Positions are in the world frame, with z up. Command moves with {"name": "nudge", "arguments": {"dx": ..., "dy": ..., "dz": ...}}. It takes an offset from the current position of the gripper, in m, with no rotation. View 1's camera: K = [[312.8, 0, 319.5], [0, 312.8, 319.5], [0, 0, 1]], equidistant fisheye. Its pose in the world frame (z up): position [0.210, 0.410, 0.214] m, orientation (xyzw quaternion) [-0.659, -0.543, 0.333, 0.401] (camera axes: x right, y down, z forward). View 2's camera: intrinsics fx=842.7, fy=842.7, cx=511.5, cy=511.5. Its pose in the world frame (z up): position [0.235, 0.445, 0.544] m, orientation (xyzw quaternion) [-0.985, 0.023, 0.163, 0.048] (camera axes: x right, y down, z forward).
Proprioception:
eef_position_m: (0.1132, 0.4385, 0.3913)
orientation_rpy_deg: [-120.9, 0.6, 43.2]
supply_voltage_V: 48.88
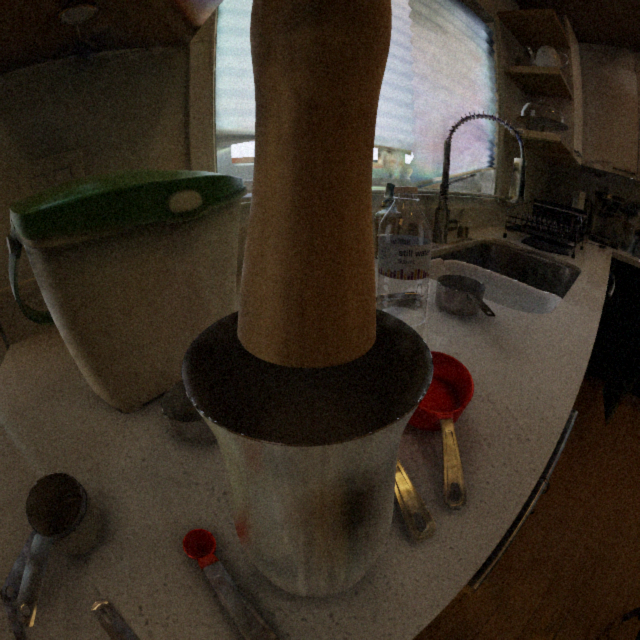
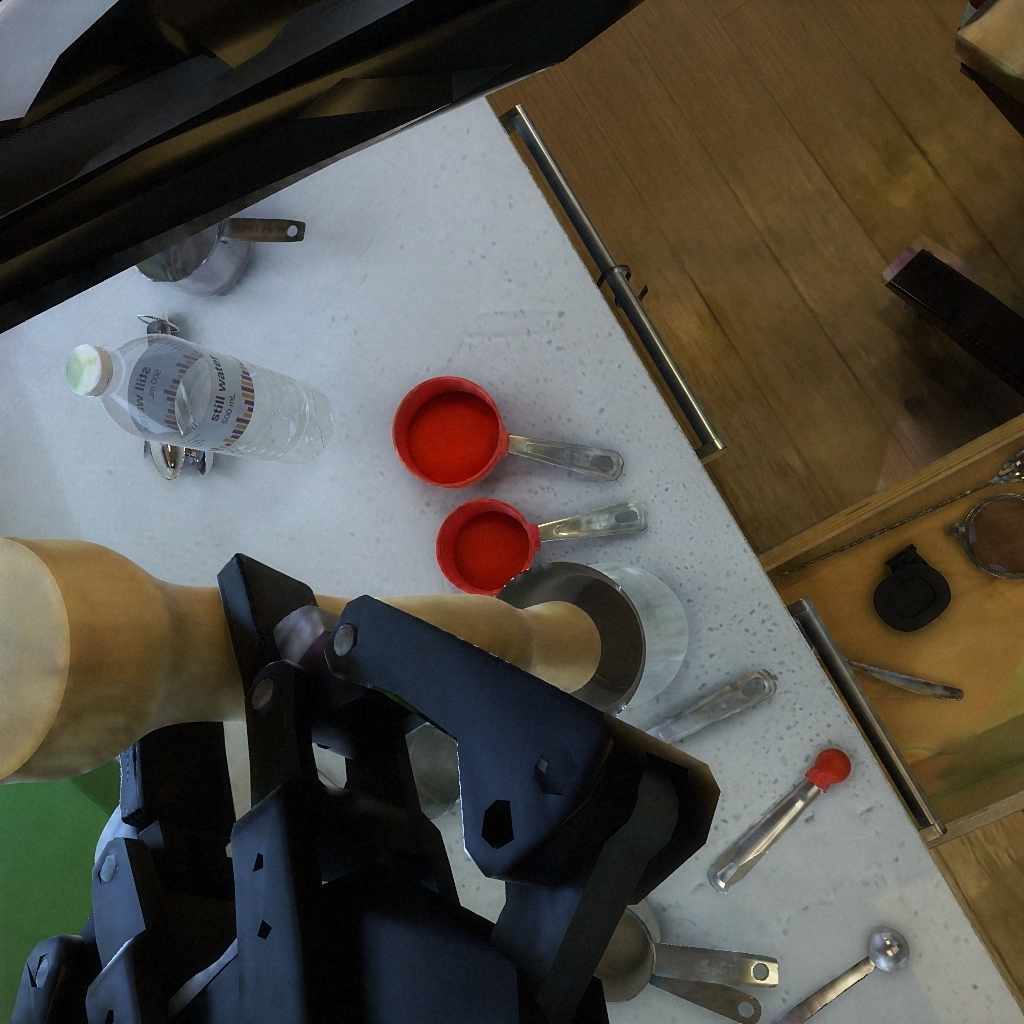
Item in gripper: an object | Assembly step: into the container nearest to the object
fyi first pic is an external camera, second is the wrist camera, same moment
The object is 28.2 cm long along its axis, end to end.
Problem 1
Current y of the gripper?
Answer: 0.4385 m
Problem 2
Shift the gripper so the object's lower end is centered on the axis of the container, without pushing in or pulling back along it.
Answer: {"name": "nudge", "arguments": {"dx": 0.0002, "dy": -0.0001, "dz": 0.0000}}
